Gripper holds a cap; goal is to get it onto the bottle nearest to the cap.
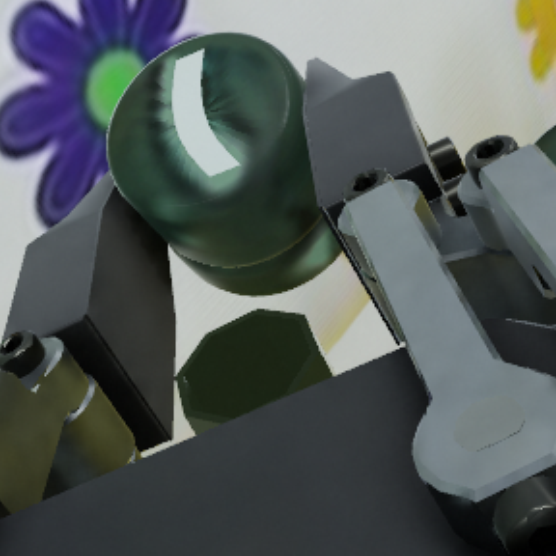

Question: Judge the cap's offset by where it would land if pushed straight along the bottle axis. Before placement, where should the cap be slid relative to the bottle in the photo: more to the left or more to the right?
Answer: It should be slid more to the left.
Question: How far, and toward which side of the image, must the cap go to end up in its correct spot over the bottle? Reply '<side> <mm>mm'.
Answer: left 16.0mm
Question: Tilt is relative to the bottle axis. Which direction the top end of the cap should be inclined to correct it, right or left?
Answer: It should be inclined to the right.
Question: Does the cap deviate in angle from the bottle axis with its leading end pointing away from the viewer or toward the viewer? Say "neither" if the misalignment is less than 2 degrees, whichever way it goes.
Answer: away
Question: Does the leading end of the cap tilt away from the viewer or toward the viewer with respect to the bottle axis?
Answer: away
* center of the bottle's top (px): (245, 363)
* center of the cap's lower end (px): (273, 208)
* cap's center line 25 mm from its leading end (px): (206, 128)
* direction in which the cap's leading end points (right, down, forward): [0.44, 0.53, 0.72]
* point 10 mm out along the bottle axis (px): (220, 320)
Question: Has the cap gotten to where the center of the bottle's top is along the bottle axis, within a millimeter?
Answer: no
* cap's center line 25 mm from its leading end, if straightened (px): (207, 82)
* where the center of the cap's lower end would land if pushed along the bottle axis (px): (328, 314)
